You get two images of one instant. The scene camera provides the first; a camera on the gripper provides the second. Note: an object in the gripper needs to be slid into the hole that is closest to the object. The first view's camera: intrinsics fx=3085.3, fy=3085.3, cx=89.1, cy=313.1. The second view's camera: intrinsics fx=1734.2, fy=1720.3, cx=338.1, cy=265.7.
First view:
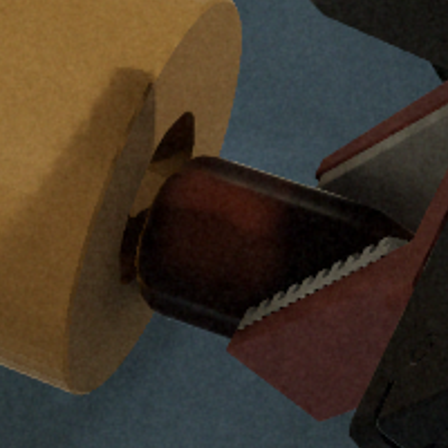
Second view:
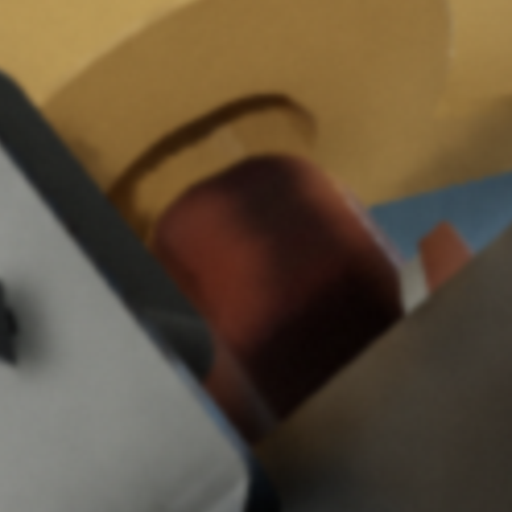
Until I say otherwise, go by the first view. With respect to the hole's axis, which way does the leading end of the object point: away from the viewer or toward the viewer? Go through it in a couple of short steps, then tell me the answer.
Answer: If it were straight, the object would be seen about 77° from end-on
It's seen about 74° from end-on
Its back end leans 77 - 74 = 3° toward the viewer, so its leading end points away from the viewer
So: Away

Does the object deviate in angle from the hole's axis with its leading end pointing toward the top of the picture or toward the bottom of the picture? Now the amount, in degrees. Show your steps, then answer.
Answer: Leading end at [158, 226]
20 mm back along its center line: [276, 265]
If it were straight, that would be at [276, 271]
The difference has a component of 5.6 px toward the top of the picture
At about 6.49 px/mm, that's 5.6 / 6.49 = 0.9 mm
Its back end leans asin(0.9 / 20) = 3° that way, so its leading end points toward the bottom of the picture
So: 3° down

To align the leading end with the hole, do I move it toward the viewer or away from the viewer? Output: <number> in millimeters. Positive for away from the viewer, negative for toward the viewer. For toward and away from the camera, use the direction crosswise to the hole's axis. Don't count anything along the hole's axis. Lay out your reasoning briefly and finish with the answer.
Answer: The first view: leading end at [158, 226], hole at [157, 198]
The second view: leading end at [219, 218], hole at [203, 192]
Let g be the gap along the axis, d the offset away from the first view's camera, and s the offset downward in the first view
s ≈ 3.9 mm
In the first view it looks 1.7 mm out along the axis: 0.97 g + 0.23 d = 1.7
In the second view it looks -0.3 mm across the axis (right is positive): 0.69 d - 0.73 s = -0.3
Solving: g = 0.9 mm, d = 3.7 mm
So: -3.7

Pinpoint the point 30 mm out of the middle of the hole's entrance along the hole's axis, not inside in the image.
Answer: [336, 266]

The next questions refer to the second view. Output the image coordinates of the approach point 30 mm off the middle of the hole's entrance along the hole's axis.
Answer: [364, 408]

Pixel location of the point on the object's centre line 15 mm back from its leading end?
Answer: [291, 317]

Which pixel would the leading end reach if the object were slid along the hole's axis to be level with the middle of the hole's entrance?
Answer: [215, 212]

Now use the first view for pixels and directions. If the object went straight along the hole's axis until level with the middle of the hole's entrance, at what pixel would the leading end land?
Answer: [153, 224]
